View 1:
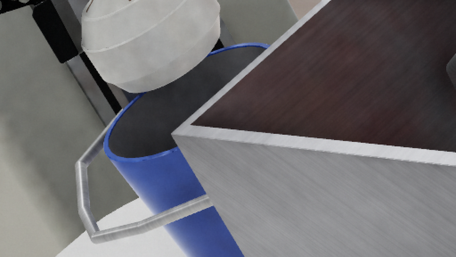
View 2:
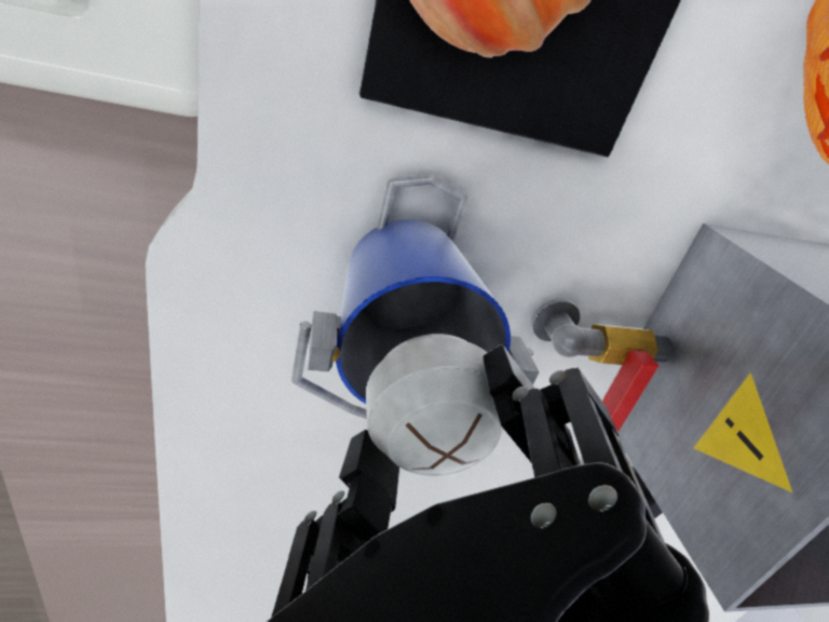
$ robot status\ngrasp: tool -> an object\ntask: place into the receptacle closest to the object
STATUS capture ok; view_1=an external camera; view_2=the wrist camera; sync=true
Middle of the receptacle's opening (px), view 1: (190,100)
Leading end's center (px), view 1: (172,60)
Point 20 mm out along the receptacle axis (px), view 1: (160,50)
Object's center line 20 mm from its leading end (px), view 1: (141,10)
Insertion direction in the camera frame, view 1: [0.47, 0.80, 0.39]
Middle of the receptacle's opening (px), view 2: (424,353)
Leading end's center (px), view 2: (430,374)
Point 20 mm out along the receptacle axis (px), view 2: (434,391)
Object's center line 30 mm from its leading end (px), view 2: (445,444)
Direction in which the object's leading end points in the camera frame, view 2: [-0.12, -0.59, 0.80]
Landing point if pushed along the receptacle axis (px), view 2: (423,348)
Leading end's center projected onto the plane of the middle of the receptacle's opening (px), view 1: (193,95)
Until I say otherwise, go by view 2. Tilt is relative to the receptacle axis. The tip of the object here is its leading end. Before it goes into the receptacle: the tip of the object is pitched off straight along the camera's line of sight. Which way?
Toward the lens
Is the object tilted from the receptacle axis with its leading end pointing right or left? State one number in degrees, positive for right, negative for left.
+2
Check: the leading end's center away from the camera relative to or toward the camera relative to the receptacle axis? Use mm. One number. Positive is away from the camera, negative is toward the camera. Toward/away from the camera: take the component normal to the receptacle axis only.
-3
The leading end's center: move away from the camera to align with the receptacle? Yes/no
Yes
